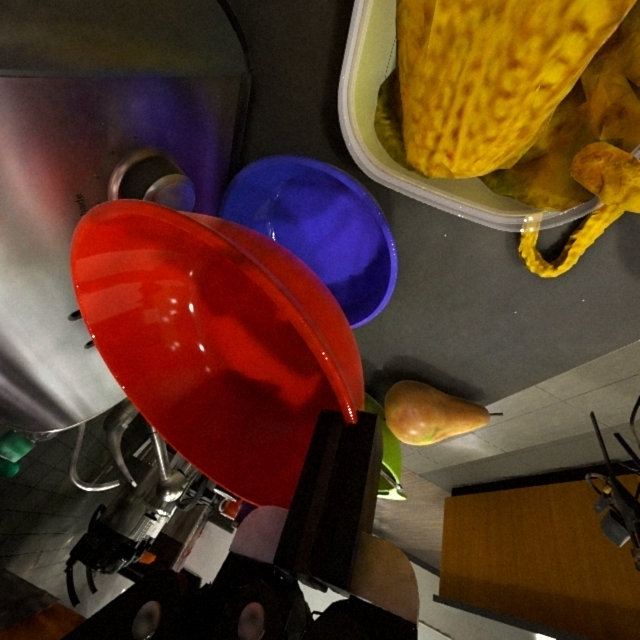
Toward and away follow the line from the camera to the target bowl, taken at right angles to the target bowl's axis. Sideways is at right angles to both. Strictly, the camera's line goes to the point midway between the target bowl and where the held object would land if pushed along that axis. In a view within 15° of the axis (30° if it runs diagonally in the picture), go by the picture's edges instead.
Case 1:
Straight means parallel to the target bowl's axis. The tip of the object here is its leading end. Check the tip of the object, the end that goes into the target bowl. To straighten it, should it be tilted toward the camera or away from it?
Toward the camera

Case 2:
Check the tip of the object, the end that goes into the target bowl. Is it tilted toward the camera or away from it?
Away from it

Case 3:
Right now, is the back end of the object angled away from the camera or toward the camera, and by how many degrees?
Toward the camera, 7 degrees

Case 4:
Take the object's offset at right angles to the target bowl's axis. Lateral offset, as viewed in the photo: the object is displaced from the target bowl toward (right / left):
Right

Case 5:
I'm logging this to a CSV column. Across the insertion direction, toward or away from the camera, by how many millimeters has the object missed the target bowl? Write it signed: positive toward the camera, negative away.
16.1

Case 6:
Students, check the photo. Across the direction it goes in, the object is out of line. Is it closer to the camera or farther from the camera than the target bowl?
Closer

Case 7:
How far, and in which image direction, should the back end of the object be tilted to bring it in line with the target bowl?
12° to the right

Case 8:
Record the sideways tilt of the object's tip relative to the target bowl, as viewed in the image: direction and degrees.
Right, 12°

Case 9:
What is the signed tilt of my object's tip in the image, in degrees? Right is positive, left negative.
12°
